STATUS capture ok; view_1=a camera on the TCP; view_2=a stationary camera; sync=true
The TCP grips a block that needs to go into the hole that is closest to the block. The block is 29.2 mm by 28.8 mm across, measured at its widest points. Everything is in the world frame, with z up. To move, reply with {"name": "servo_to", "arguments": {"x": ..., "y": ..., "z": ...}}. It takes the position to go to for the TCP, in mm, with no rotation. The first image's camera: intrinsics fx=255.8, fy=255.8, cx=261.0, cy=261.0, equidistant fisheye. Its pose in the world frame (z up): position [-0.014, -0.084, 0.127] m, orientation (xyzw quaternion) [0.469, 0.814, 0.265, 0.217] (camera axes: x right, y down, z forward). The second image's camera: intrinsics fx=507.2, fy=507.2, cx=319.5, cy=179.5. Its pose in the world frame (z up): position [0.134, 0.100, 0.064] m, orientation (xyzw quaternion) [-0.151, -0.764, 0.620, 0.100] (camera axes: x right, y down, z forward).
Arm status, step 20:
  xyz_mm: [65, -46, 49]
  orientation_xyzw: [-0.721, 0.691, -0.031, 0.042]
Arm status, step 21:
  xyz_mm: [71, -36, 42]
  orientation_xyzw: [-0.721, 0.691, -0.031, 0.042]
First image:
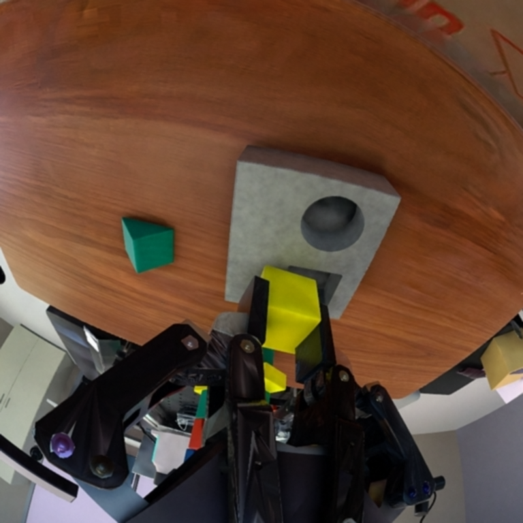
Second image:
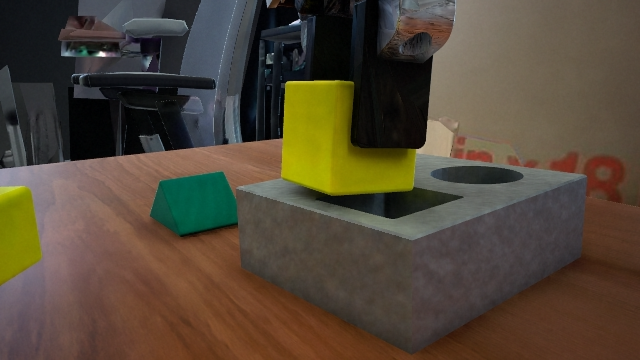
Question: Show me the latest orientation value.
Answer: [-0.721, 0.691, -0.031, 0.042]
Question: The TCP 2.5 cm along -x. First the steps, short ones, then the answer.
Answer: Now at [71, -36, 42]
Move by [-25, 0, 0]
x: 71 - 25 = 46
y: -36 + 0 = -36
z: 42 + 0 = 42
Final answer: {"name": "servo_to", "arguments": {"x": 46, "y": -36, "z": 42}}
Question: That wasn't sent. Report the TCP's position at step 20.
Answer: [65, -46, 49]
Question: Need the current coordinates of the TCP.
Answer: [71, -36, 42]
